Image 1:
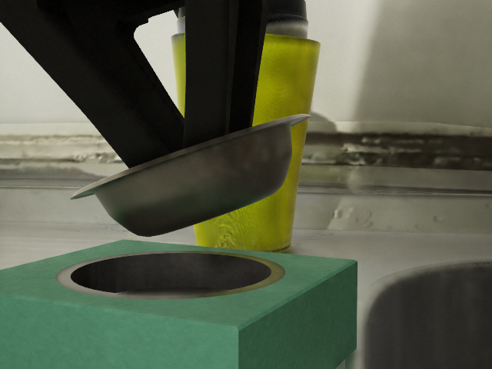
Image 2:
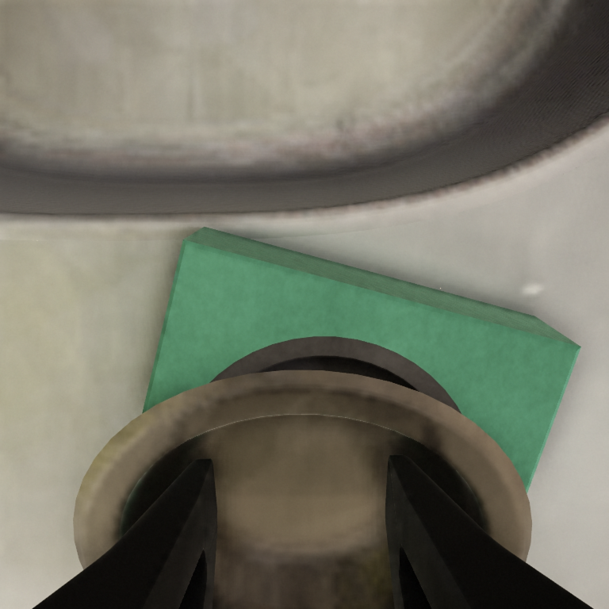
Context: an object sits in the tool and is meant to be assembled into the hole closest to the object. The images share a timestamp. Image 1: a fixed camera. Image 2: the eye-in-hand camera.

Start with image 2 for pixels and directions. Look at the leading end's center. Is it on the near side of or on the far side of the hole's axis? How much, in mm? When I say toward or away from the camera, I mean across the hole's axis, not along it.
near side, 11 mm

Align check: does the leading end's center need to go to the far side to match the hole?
yes

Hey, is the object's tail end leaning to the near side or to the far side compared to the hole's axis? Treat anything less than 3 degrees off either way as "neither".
far side

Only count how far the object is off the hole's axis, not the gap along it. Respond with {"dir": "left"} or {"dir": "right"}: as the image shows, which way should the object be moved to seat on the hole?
{"dir": "right"}

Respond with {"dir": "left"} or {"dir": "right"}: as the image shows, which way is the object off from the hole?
{"dir": "left"}

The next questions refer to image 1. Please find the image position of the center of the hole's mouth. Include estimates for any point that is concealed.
(172, 271)

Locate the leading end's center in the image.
(212, 215)

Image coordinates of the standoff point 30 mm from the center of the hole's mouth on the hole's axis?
(171, 162)

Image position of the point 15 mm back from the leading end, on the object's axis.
(194, 164)

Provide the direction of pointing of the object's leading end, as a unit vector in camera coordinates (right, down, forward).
[0.33, 0.94, 0.02]

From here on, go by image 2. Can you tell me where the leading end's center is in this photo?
(303, 472)

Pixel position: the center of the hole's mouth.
(323, 487)

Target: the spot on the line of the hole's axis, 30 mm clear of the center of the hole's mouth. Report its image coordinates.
(328, 576)

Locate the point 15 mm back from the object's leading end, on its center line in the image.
(302, 542)

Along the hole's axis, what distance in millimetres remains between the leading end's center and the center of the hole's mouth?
15 mm

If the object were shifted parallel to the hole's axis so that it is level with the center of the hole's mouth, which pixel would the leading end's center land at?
(303, 437)

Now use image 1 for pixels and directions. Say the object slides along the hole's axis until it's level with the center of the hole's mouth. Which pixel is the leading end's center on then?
(213, 269)

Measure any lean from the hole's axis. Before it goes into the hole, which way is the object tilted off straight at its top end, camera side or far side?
Far side
